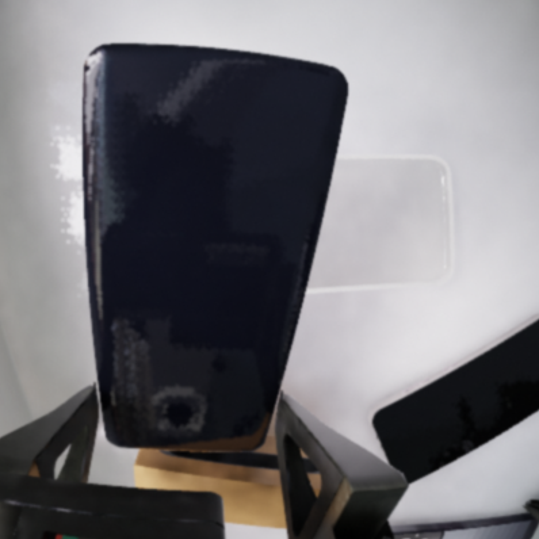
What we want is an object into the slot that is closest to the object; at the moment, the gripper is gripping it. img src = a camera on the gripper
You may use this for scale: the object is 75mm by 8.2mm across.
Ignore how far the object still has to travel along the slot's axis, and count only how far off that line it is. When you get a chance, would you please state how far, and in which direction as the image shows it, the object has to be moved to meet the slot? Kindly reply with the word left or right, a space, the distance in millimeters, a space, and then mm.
right 29.7 mm
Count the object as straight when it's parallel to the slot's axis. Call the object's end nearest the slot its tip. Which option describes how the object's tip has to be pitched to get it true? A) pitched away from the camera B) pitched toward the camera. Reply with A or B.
B
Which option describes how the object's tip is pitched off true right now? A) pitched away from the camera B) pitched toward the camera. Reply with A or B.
A
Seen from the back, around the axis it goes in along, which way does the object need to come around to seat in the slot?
Clockwise
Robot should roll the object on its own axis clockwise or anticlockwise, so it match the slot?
clockwise
